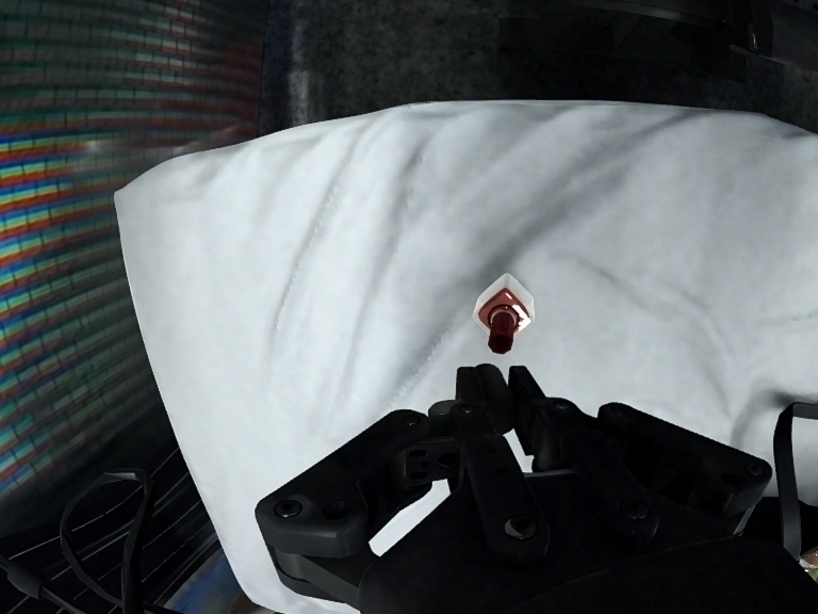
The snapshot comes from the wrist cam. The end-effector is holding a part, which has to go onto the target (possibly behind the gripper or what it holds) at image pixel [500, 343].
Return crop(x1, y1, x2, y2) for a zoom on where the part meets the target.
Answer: crop(410, 290, 570, 450)
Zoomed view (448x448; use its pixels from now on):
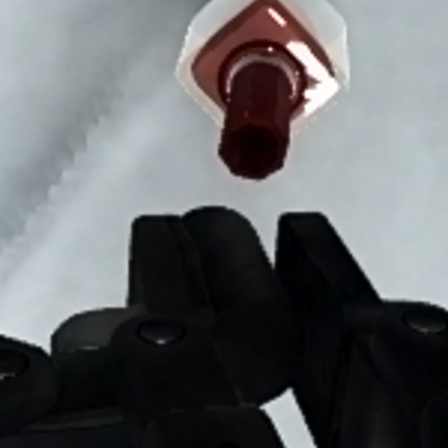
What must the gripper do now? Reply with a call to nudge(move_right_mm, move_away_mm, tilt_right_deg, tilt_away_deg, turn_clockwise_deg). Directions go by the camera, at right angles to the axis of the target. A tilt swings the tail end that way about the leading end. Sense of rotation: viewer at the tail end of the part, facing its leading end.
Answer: nudge(4.5, -9.3, -14, 7, 0)
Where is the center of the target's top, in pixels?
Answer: [253, 148]
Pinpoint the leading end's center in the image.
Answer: [208, 252]
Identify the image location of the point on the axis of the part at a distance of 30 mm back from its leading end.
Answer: [242, 342]
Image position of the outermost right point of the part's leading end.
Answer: [258, 256]
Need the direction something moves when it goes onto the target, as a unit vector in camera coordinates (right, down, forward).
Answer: [0.26, -0.33, 0.91]
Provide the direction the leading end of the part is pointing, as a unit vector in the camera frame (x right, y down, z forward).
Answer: [0.01, -0.25, 0.97]
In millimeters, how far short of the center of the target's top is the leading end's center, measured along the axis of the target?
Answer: 22 mm
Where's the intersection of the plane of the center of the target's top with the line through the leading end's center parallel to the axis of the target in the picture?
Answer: [220, 191]
